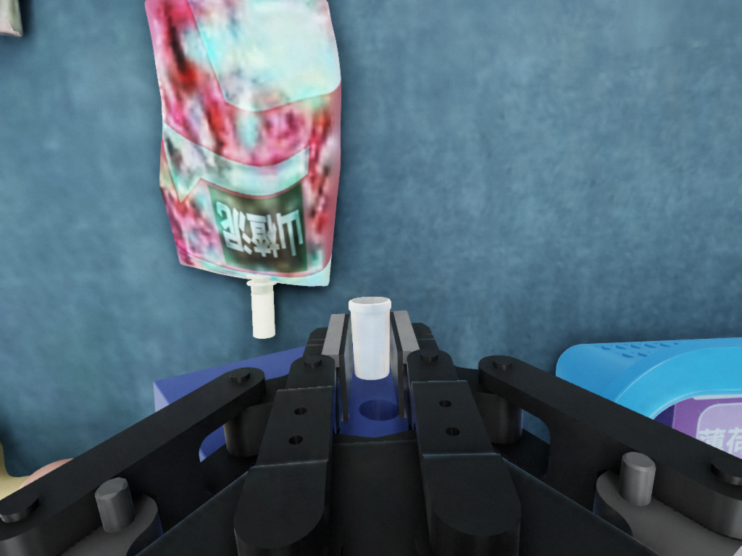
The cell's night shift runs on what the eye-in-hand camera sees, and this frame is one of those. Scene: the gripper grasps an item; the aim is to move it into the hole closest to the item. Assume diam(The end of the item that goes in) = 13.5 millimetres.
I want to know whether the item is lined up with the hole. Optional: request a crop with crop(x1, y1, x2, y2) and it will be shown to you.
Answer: crop(260, 280, 470, 490)
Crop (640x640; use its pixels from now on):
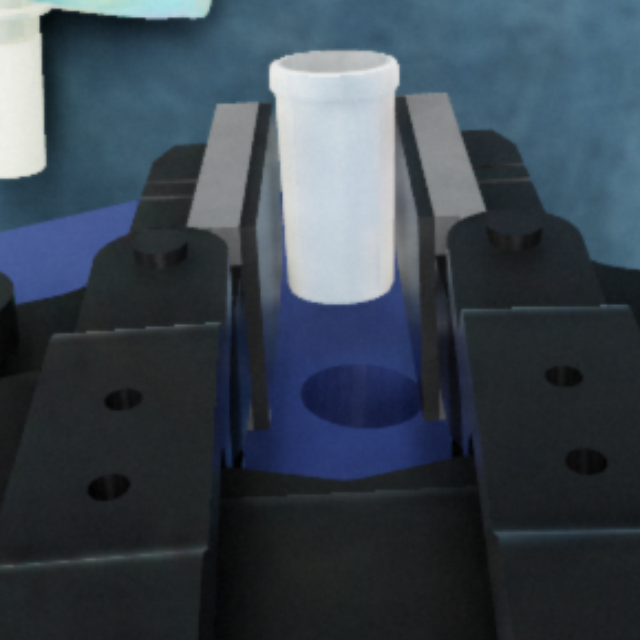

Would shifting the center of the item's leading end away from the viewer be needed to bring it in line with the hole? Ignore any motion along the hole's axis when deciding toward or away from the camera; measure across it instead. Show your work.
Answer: Leading end at (341, 286), hole at (362, 394)
Gap along the axis ≈ 14.8 mm
Pushed straight in, it lands at (336, 398)
Its miss has a component of 5.1 px toward the viewer
Scale that way ≈ 4.19 px/mm
Offset = 5.1 / 4.19 = 1.2 mm
Final answer: yes

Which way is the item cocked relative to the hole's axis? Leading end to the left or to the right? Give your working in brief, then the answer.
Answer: Leading end at (341, 286)
20 mm back along its center line: (335, 124)
If it were straight, that would be at (348, 127)
The difference has a component of 12.9 px to the left
At about 8.53 px/mm, that's 12.9 / 8.53 = 1.5 mm
Its rear end leans asin(1.5 / 20) = 4° that way, so its leading end points to the right
Final answer: right

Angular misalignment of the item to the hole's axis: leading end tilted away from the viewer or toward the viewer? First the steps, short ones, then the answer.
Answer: If it were straight, the item would be seen about 65° from end-on
It's seen about 69° from end-on
Its rear end leans 69 - 65 = 4° away from the viewer, so its leading end points toward the viewer
Final answer: toward
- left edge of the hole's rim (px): (300, 391)
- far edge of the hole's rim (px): (363, 364)
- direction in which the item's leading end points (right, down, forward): [0.03, 0.99, 0.15]
